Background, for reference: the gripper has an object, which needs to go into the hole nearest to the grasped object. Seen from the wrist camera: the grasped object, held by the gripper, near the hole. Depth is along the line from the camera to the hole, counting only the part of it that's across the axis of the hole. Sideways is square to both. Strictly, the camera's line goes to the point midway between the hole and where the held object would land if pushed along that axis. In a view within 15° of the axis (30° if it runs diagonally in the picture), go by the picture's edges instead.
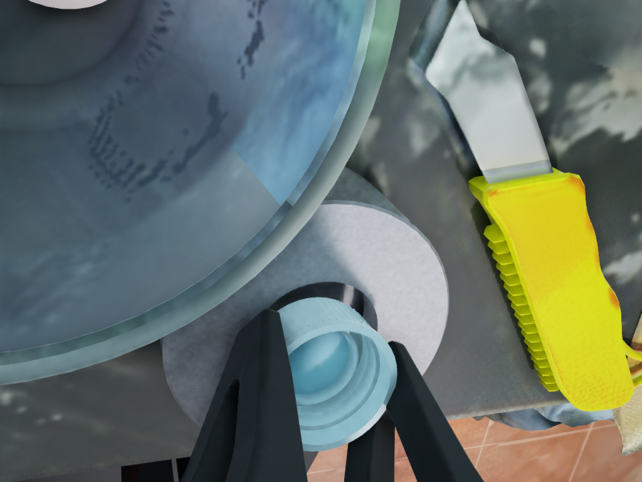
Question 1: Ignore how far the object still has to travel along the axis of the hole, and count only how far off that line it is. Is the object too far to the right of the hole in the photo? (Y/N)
N

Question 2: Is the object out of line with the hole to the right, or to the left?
left

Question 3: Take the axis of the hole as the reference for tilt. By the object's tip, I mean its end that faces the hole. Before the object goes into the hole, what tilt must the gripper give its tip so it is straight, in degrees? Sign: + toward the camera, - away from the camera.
+5.6°

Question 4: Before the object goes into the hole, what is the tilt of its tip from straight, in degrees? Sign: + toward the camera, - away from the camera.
-5.6°

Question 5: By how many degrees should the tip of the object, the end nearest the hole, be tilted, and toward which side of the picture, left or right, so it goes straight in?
4.6° to the right
